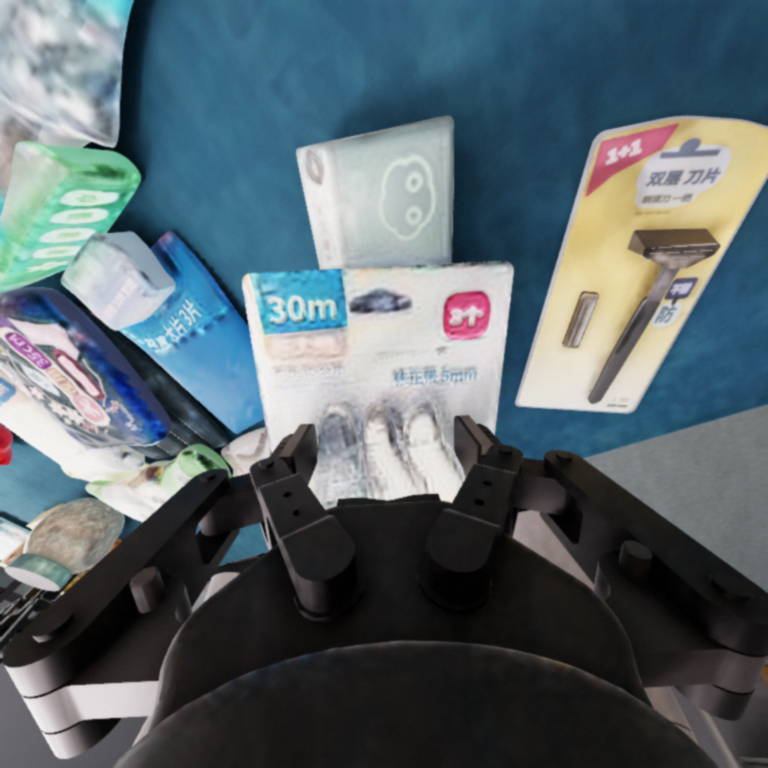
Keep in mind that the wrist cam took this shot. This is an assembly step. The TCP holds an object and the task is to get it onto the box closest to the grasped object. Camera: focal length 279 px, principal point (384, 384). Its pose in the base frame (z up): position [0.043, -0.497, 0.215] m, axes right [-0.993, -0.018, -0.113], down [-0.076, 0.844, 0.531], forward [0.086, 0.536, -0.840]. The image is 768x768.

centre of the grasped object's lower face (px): (386, 435)
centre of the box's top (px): (393, 387)
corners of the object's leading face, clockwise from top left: (240, 273), (511, 260), (492, 555), (289, 567)
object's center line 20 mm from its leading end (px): (387, 453)
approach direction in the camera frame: [0.11, -0.53, 0.84]
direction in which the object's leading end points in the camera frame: [-0.03, -0.25, 0.97]
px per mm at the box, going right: 1.4
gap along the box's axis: 49.5 mm
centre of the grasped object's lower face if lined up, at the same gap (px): (386, 435)
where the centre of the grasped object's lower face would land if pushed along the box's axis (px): (393, 387)

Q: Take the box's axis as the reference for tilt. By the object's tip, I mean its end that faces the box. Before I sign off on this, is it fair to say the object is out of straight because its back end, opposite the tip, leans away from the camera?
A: No

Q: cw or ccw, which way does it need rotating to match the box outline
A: ccw

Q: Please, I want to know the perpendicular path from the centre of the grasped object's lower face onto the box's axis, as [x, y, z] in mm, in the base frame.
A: [-0.2, -0.3, 0.0]

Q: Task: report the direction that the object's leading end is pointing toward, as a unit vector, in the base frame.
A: [0.13, 0.30, -0.94]

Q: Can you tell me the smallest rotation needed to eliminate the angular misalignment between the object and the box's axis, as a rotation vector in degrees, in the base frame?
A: [-18, 7, 0]

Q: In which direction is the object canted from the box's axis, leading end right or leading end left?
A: left

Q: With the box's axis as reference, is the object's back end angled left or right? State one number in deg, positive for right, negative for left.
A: 6

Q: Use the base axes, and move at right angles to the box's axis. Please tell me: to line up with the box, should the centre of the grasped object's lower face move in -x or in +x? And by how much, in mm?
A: -x, 0.2 mm
